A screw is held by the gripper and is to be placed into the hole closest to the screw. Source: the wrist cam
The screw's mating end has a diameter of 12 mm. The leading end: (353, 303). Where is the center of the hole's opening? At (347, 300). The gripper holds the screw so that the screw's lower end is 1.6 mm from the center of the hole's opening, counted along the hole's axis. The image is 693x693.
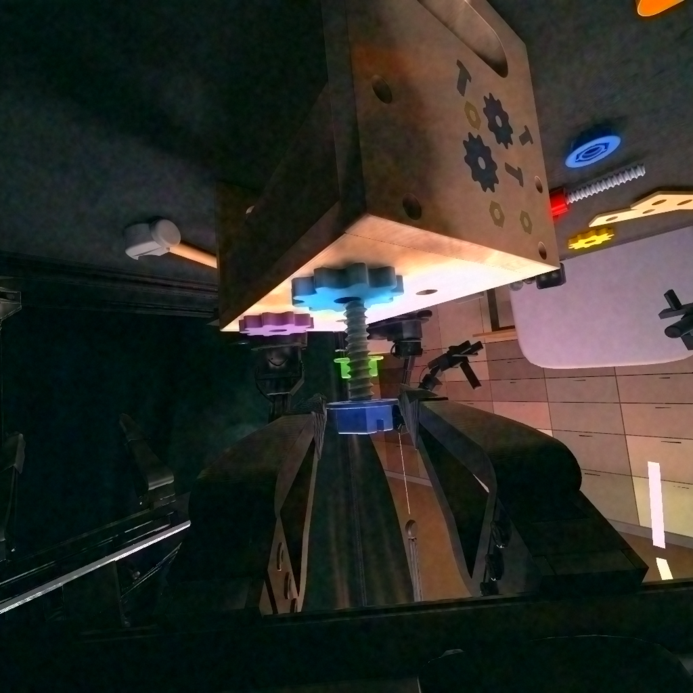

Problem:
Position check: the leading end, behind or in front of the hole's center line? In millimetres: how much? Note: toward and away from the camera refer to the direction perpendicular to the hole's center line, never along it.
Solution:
0 mm

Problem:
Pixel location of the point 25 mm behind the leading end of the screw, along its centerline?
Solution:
(357, 354)

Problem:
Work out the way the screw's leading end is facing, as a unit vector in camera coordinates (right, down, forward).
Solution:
[-0.07, -0.99, 0.15]

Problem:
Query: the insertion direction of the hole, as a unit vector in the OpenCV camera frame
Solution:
[-0.09, -0.99, 0.08]

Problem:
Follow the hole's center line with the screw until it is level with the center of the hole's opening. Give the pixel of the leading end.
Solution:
(353, 299)

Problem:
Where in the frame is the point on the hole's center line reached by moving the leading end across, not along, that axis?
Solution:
(347, 303)
